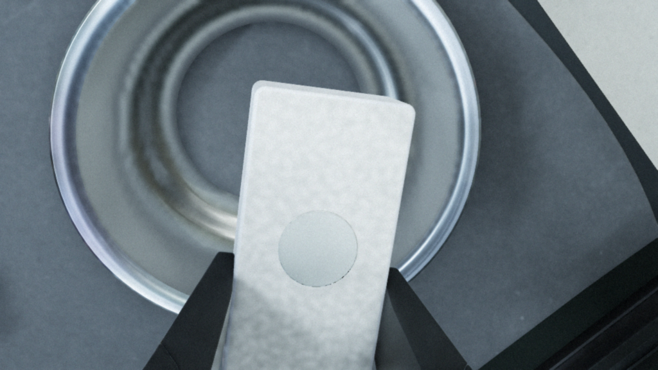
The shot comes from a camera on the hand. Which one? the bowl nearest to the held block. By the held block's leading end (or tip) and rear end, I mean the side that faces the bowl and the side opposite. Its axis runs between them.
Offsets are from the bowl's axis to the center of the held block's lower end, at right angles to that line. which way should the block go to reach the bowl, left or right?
left

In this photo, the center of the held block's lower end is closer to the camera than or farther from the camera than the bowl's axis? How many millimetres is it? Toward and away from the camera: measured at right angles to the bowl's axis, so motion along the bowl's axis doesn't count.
Farther, 10.7 mm

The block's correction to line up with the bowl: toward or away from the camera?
Toward

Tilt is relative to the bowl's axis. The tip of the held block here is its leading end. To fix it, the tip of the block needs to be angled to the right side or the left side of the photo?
It needs to be angled to the right side.

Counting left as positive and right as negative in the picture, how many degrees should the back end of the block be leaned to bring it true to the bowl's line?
3°

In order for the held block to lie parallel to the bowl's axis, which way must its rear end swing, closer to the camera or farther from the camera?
Farther
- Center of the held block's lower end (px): (306, 223)
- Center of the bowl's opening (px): (274, 151)
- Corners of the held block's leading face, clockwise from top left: (253, 78), (395, 97), (354, 352), (222, 343)
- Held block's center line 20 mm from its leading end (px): (315, 248)
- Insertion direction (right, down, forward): [-0.10, -0.32, 0.94]
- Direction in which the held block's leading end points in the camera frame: [-0.14, -0.22, 0.97]
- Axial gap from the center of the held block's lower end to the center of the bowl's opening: 34.0 mm
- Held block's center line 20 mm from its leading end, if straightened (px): (313, 256)
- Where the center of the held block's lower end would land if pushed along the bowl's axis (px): (298, 182)
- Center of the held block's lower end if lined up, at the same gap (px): (277, 188)
